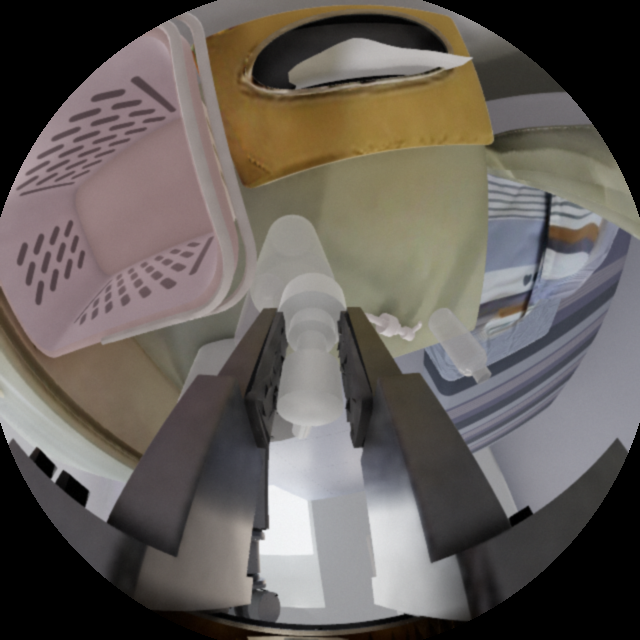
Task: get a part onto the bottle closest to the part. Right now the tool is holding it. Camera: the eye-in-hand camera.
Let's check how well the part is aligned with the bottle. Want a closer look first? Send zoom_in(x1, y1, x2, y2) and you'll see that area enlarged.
zoom_in(220, 210, 480, 470)
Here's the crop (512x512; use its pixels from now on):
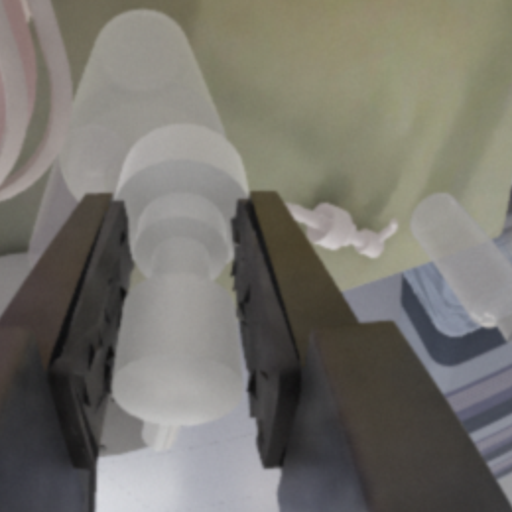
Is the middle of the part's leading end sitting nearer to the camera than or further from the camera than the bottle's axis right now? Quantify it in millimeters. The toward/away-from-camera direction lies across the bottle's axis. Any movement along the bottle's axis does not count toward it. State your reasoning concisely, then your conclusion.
Leading end at (183, 179), bottle at (144, 183)
Gap along the axis ≈ 16.2 mm
Pushed straight on, it lands at (177, 143)
Its miss has a component of 35.9 px nearer to the camera
Scale that way ≈ 3.66 px/mm
Offset = 35.9 / 3.66 = 9.8 mm
=> 9.8 mm nearer
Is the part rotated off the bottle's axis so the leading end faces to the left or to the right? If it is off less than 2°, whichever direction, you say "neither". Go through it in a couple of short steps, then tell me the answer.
Leading end at (183, 179)
50 mm back along its center line: (173, 398)
If it were straight, that would be at (221, 394)
The difference has a component of 47.9 px to the left
At about 8.3 px/mm, that's 47.9 / 8.3 = 5.8 mm
Its back end leans asin(5.8 / 50) = 7° that way, so its leading end points to the right
=> Right
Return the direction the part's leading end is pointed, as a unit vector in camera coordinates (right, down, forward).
[0.00, -0.59, 0.81]
